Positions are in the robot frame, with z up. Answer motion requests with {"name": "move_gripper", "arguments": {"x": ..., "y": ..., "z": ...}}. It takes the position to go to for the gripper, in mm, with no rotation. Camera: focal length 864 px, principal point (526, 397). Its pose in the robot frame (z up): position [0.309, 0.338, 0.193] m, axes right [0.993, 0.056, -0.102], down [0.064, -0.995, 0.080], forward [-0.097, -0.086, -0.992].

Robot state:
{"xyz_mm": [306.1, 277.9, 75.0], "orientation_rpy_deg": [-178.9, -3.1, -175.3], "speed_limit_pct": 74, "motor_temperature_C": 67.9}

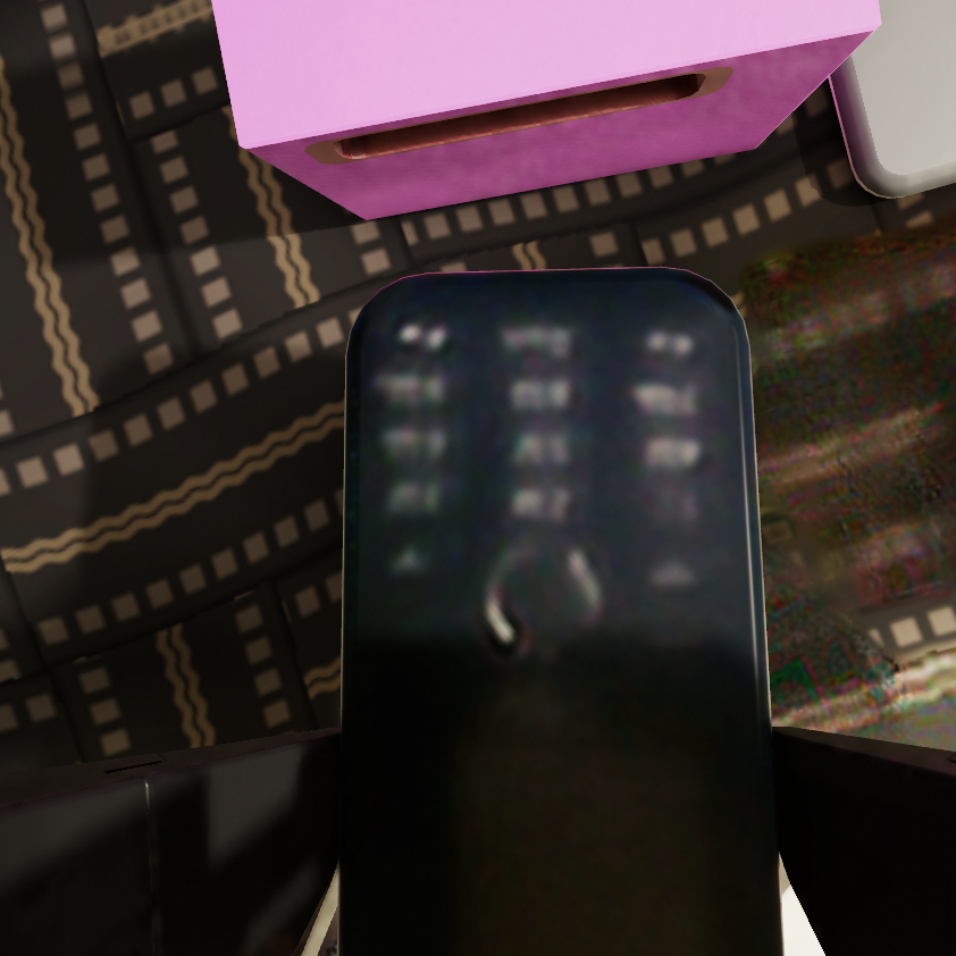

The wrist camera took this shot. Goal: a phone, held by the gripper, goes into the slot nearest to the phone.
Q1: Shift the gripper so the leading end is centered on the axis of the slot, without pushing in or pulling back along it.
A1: {"name": "move_gripper", "arguments": {"x": 305.4, "y": 277.7, "z": 65.4}}
